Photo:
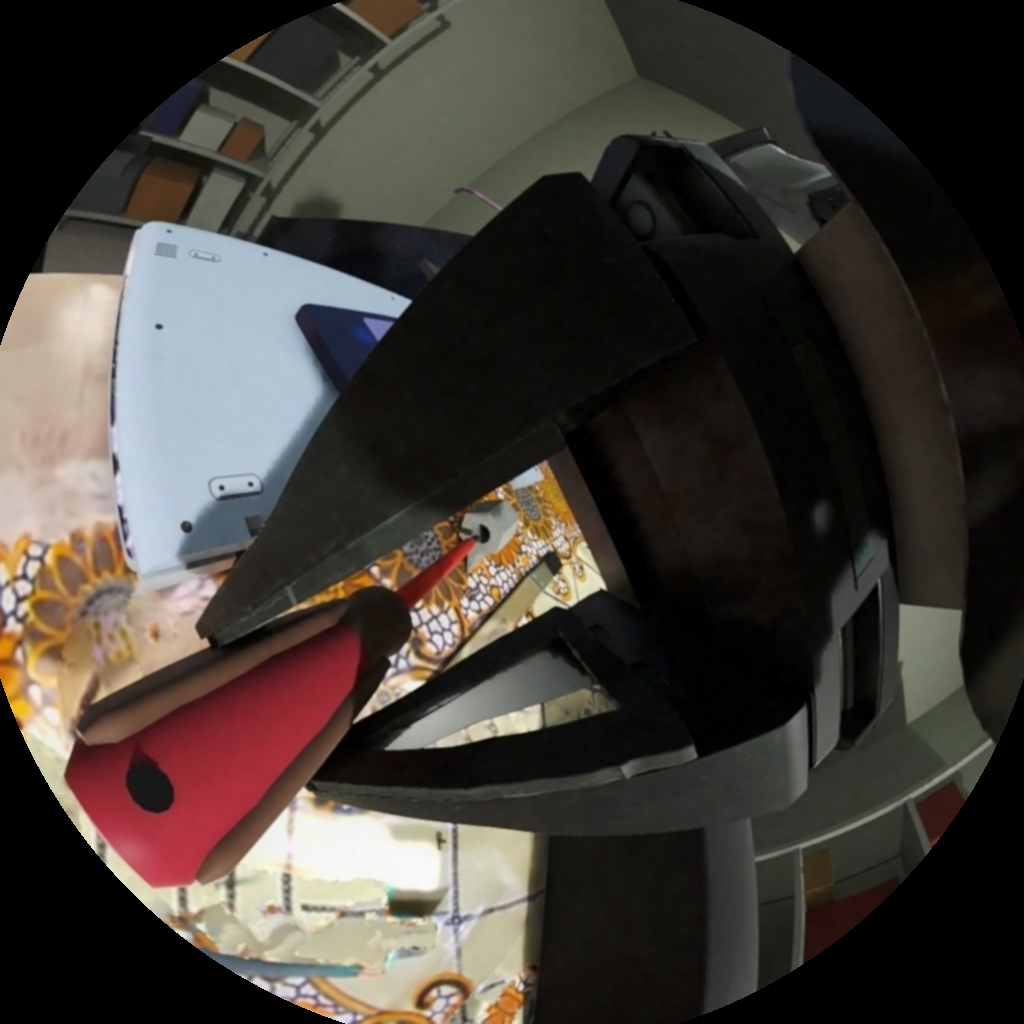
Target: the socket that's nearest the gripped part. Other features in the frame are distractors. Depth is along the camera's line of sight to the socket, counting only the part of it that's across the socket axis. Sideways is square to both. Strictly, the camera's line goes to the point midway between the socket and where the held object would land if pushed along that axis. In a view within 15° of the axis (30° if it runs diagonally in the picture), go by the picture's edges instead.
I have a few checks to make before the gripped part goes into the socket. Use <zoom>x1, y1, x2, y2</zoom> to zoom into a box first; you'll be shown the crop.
<zoom>420, 500, 520, 600</zoom>
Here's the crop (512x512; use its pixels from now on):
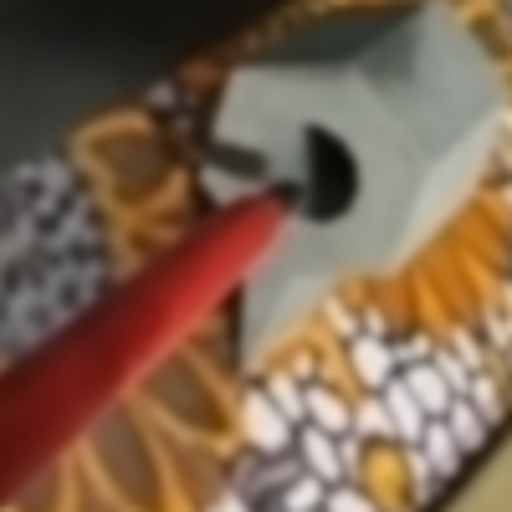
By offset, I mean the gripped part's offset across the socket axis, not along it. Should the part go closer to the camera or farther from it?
Closer
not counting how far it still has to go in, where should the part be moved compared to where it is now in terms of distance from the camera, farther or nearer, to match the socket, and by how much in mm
nearer, 2 mm
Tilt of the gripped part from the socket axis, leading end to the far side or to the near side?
Far side
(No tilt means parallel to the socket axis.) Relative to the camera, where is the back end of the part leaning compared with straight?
Toward the camera
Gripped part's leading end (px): [295, 186]
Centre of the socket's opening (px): [311, 173]
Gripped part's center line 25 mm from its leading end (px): [227, 237]
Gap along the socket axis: 2 mm
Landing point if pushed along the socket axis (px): [301, 182]
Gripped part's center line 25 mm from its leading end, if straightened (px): [186, 277]
